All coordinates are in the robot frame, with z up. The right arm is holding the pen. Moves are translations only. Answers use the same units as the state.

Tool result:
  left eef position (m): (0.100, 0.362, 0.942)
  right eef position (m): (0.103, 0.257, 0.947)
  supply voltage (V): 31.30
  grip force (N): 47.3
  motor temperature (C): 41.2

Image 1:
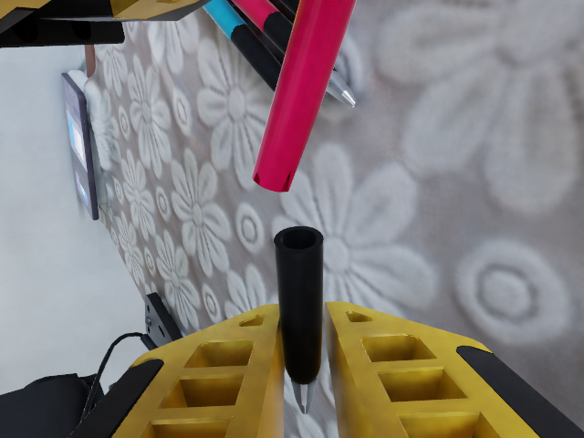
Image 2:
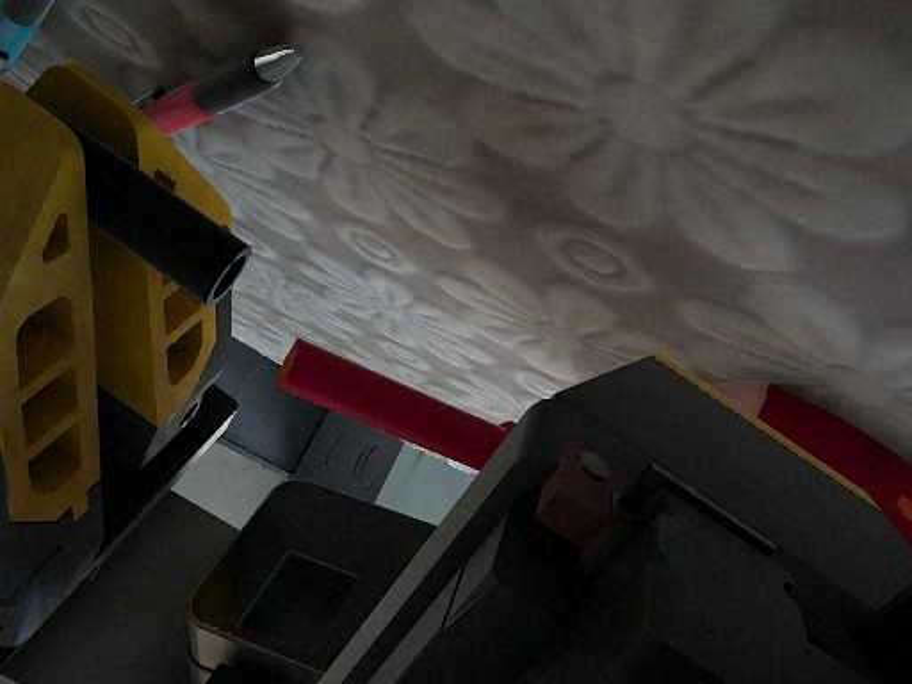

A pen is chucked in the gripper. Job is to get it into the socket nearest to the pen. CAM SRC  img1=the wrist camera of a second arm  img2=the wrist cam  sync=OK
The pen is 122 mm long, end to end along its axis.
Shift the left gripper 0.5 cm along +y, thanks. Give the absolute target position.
(0.100, 0.367, 0.942)
